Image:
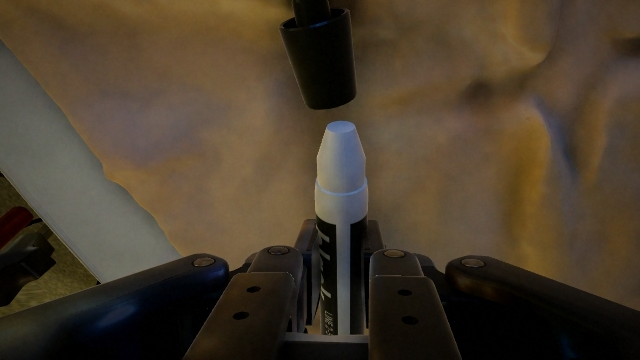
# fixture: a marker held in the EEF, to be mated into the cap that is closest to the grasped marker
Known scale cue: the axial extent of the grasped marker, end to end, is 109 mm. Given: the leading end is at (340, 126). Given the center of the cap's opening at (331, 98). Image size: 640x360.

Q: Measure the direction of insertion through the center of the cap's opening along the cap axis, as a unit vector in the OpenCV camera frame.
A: [-0.22, -0.82, -0.53]
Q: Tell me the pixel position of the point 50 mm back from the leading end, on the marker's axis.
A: (341, 257)
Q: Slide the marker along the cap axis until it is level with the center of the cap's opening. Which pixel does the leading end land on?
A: (337, 110)
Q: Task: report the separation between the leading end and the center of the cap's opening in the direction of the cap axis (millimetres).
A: 4.9 mm
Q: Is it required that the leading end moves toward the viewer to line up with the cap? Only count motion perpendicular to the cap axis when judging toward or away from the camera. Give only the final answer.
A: No
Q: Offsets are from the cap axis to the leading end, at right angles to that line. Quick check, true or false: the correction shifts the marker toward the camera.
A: False
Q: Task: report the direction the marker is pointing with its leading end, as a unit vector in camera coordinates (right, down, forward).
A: [-0.04, -0.84, -0.54]
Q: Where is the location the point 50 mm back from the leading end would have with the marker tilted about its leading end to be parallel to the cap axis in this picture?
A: (368, 254)
